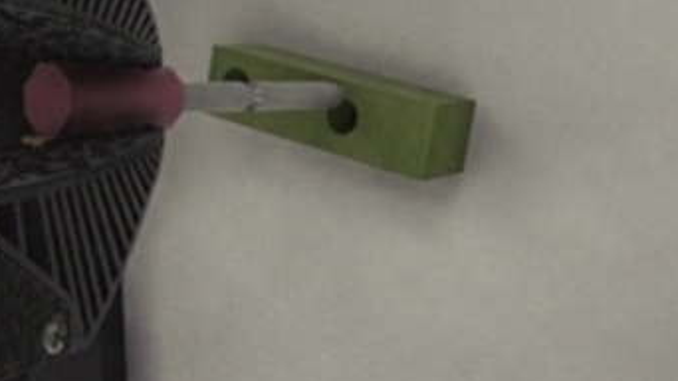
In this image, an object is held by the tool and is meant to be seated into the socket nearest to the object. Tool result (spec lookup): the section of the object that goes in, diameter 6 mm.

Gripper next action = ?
Swing the object's tail end 2.1° down in the image and 2.8° towards the camera, pivoting on its leading end. Shift the object 5.0 mm down in the image. Then push it straight in.
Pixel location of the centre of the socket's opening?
[342, 116]
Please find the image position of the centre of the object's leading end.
[340, 95]
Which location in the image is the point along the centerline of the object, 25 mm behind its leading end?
[269, 96]
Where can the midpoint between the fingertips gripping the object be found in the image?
[128, 98]
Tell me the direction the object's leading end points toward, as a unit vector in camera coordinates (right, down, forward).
[0.49, 0.01, 0.87]
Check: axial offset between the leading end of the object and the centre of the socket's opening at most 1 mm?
yes
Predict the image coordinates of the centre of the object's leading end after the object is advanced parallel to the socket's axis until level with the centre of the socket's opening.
[342, 95]
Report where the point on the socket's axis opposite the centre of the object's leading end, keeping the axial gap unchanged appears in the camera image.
[341, 116]
